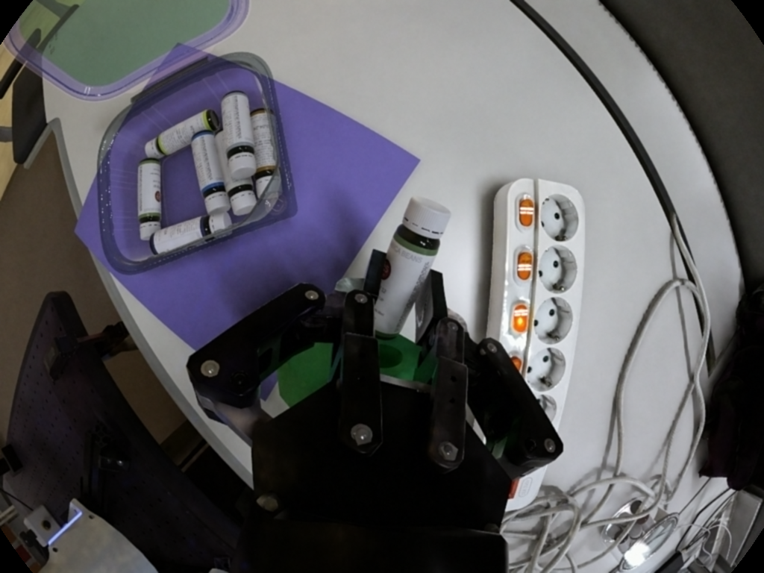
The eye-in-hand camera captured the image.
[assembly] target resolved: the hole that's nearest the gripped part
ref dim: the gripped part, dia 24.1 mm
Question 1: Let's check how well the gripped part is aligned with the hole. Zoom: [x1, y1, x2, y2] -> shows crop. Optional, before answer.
[260, 120, 520, 380]
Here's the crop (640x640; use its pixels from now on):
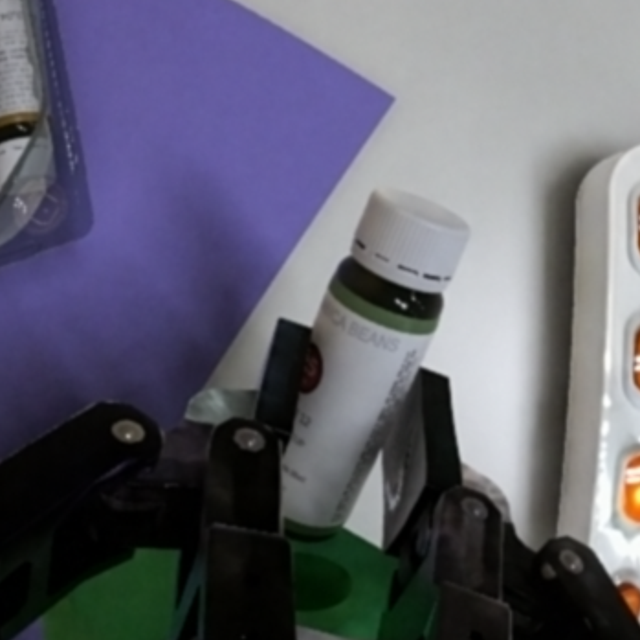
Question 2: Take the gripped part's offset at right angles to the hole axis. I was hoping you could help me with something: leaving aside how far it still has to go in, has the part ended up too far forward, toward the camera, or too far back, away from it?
back
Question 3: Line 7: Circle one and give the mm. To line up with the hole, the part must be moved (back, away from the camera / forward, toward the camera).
Forward, toward the camera, 10.8 mm
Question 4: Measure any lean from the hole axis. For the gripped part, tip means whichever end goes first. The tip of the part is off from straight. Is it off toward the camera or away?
away
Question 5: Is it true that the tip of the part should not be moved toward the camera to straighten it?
No
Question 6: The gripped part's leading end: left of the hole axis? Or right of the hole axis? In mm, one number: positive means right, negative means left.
-2.3
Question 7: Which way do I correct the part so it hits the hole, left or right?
right
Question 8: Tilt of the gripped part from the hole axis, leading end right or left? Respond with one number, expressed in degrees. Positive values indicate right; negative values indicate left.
-15
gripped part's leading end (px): [294, 514]
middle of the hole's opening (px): [298, 580]
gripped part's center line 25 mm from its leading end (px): [330, 430]
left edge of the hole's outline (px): [244, 575]
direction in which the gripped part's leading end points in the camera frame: [-0.32, 0.82, 0.48]
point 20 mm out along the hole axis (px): [305, 504]
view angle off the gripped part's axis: 54°
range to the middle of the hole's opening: 18.1 cm
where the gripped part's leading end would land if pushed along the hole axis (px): [291, 555]
